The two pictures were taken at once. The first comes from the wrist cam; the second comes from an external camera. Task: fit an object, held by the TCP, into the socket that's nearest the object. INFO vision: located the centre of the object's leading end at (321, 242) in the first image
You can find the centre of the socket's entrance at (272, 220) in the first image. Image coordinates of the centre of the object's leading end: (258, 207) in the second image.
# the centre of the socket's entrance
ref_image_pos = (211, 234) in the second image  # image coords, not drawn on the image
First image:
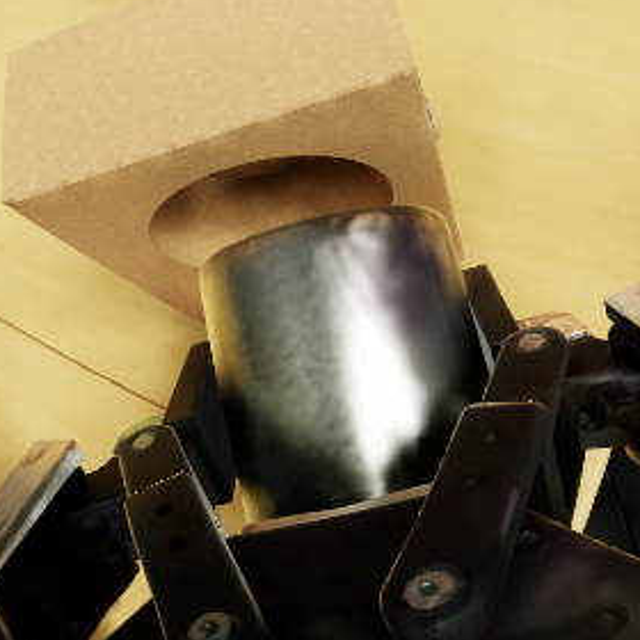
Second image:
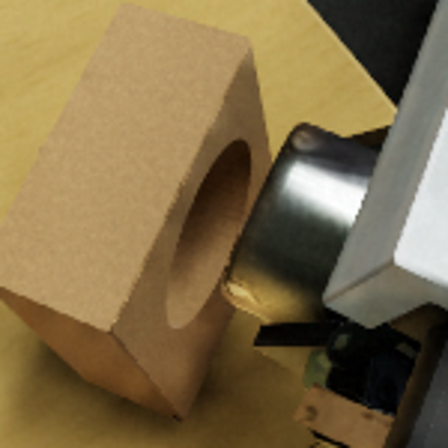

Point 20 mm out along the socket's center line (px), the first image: (288, 298)
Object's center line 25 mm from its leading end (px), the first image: (347, 350)
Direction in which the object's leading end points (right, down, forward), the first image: [-0.23, -0.92, 0.31]
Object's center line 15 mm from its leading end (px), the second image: (305, 229)
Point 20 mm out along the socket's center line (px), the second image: (273, 257)
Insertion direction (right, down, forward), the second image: [-0.88, -0.33, 0.35]
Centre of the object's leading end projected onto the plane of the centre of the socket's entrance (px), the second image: (224, 195)
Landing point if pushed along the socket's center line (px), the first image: (311, 199)
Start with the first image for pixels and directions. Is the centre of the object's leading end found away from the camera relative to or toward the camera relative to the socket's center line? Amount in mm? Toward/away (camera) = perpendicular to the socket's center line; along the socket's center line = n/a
7.0 mm toward
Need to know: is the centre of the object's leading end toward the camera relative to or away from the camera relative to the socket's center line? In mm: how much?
7.0 mm toward
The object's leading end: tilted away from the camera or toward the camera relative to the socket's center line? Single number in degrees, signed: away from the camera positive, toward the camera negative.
-11
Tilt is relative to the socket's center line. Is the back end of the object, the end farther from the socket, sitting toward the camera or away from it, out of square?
Away from it
